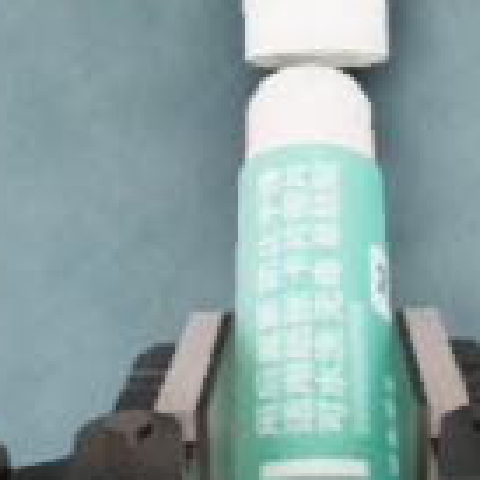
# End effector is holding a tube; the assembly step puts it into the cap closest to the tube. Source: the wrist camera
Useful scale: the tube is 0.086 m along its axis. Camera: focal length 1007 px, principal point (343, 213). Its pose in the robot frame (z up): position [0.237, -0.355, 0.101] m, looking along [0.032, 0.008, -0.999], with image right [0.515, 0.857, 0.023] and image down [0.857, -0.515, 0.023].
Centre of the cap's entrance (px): (316, 60)
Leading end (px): (309, 96)
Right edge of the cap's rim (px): (378, 58)
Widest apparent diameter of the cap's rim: 121 px
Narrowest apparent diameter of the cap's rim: 16 px
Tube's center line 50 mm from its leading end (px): (314, 367)
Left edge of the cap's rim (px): (255, 61)
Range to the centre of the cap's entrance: 18.1 cm
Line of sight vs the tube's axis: 55°
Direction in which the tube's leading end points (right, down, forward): [-0.03, -0.88, 0.47]
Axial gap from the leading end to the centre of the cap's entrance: 7 mm
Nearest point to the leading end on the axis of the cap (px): (317, 97)
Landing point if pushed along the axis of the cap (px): (308, 59)
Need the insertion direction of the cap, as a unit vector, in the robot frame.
[-0.87, 0.49, 0.00]
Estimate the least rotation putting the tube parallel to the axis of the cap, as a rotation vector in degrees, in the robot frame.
[15, 26, 0]
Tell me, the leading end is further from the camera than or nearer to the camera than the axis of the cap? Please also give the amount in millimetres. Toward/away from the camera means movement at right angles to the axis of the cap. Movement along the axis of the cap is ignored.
Can't tell exactly from this view: somewhere between 15 mm nearer and 6 mm further. A closer look or another angle would help.
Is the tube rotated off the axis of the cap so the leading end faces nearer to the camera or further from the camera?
Further
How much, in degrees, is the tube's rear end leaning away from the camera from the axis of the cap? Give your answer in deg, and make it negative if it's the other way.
-30
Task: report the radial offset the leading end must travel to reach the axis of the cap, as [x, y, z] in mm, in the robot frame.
[0.8, 1.3, -2.0]
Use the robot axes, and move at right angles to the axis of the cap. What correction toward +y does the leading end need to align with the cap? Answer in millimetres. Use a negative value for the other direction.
+1
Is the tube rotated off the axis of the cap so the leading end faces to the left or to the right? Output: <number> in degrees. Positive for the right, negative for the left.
0
